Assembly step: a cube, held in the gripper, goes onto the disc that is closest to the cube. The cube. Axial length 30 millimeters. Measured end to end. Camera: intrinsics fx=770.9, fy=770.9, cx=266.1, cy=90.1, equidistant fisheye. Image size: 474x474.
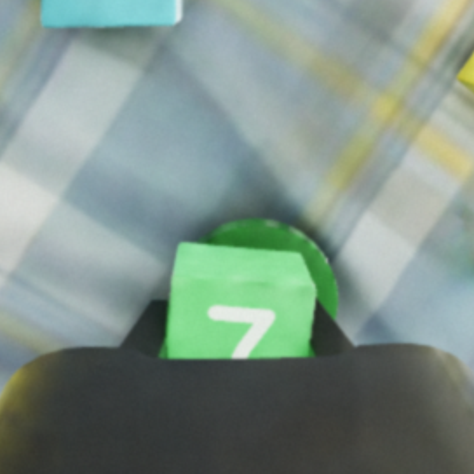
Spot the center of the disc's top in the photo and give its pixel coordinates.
(255, 305)
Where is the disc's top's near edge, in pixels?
(248, 226)
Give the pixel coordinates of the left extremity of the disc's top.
(172, 313)
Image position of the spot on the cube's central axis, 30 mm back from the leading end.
(238, 349)
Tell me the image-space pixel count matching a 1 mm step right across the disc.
3.8
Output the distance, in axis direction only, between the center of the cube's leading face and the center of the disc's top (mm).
12 mm
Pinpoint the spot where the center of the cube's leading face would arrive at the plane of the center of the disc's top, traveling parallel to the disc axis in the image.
(233, 286)
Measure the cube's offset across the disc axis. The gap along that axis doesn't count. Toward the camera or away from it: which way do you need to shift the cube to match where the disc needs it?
Away
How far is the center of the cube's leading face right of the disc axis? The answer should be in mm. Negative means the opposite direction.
-5
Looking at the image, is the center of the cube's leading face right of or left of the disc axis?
left
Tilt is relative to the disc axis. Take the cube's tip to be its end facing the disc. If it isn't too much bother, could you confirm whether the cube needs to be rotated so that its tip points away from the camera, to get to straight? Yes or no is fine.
No
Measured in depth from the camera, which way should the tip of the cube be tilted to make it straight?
Toward the camera
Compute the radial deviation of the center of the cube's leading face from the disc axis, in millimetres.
8 mm
